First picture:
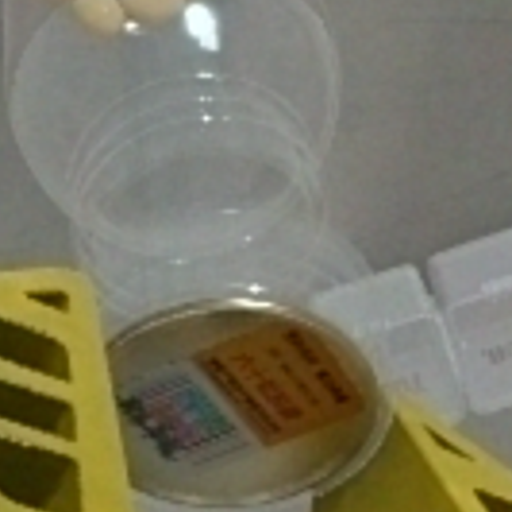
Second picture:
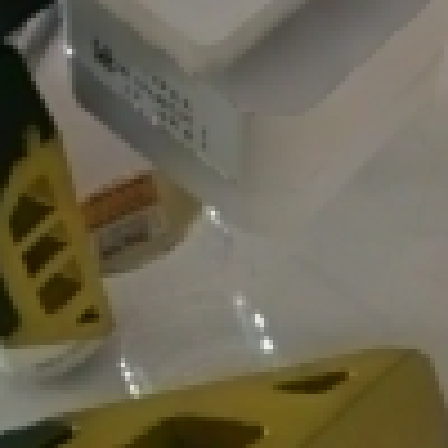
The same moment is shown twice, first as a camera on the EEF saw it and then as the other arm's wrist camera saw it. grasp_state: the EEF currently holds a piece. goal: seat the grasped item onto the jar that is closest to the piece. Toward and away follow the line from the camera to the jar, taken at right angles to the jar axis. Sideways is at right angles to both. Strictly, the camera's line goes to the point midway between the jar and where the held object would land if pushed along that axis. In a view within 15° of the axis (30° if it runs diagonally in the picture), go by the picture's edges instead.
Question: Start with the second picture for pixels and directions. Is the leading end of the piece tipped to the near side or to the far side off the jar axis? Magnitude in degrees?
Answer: Far side, 5°

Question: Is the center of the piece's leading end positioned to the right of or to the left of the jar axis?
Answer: Left

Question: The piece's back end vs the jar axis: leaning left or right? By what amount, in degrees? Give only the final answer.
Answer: Left, 3°

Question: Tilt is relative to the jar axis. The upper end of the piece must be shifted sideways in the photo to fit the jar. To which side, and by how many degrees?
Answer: Right, 3°
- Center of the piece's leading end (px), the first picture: [222, 320]
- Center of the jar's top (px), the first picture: [206, 244]
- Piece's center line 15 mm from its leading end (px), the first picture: [227, 414]
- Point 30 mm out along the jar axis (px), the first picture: [240, 418]
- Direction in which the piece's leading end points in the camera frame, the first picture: [-0.03, -0.64, 0.77]
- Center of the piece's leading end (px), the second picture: [154, 272]
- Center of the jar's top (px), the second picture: [185, 329]
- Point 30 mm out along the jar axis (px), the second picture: [139, 215]
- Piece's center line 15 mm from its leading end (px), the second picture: [128, 217]
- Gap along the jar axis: 16 mm
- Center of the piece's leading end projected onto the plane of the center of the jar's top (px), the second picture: [178, 329]
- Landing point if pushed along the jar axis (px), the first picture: [205, 235]
